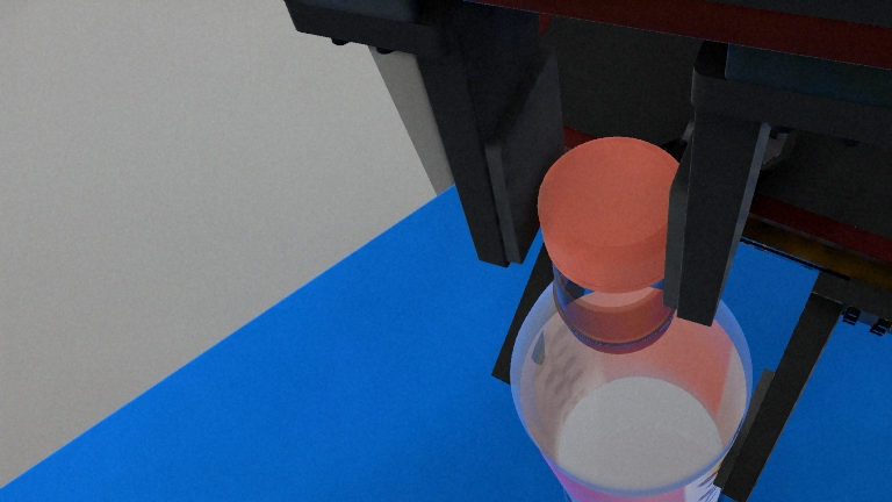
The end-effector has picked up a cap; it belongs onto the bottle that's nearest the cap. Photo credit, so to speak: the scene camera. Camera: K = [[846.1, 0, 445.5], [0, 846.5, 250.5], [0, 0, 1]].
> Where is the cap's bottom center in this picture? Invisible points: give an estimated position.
(615, 232)
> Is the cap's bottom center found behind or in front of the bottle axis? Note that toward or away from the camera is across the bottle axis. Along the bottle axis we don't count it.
behind
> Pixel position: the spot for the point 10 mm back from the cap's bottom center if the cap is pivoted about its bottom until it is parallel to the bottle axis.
(612, 208)
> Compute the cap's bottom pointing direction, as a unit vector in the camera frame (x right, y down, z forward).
[0.20, 0.50, 0.84]
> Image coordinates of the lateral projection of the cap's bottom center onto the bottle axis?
(610, 247)
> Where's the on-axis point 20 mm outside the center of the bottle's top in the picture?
(604, 211)
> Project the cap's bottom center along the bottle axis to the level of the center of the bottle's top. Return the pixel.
(617, 243)
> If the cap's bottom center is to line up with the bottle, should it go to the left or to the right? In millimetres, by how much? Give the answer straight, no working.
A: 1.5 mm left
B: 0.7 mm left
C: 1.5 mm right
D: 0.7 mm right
A
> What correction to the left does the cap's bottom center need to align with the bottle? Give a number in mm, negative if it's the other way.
1.5
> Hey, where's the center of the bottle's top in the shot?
(611, 258)
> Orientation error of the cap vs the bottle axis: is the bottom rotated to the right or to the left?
left
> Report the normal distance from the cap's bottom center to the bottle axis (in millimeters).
3.8
